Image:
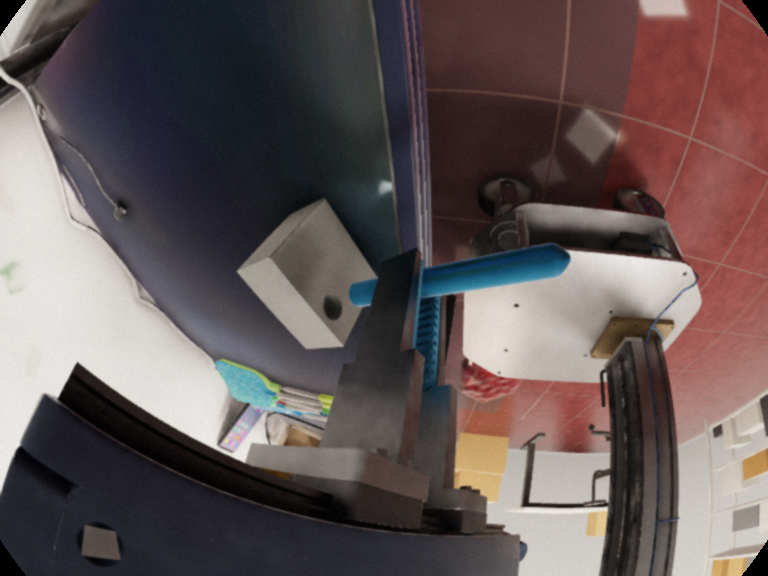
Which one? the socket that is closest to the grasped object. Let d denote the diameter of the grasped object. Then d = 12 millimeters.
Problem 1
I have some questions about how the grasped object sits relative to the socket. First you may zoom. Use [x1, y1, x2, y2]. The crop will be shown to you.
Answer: [270, 250, 370, 350]
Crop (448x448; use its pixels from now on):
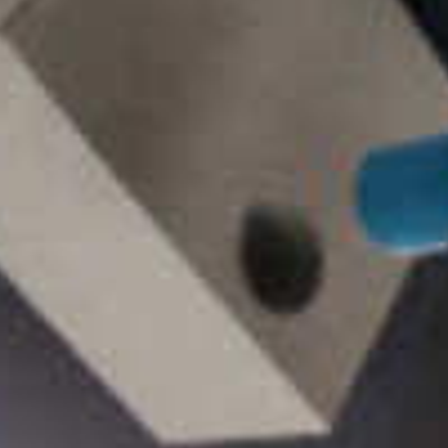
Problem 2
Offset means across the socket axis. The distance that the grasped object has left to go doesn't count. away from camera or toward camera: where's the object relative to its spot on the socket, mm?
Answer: toward camera, 4.4 mm
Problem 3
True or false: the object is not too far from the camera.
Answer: True
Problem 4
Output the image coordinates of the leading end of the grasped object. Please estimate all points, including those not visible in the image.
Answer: (390, 199)
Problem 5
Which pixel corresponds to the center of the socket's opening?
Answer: (281, 255)
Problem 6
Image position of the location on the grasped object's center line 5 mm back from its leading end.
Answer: (425, 193)
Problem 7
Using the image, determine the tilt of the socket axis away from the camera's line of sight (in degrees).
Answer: 47 degrees
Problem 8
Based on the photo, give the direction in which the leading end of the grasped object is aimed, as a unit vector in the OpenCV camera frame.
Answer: [-0.78, 0.14, 0.61]
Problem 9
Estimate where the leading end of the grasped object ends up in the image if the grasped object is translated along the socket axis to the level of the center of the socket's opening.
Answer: (250, 228)
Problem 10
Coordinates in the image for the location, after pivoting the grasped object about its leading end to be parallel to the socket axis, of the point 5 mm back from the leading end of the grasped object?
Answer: (427, 192)
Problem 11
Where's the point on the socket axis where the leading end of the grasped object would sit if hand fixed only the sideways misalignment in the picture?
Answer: (422, 229)
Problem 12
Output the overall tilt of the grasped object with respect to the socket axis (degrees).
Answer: 4 degrees
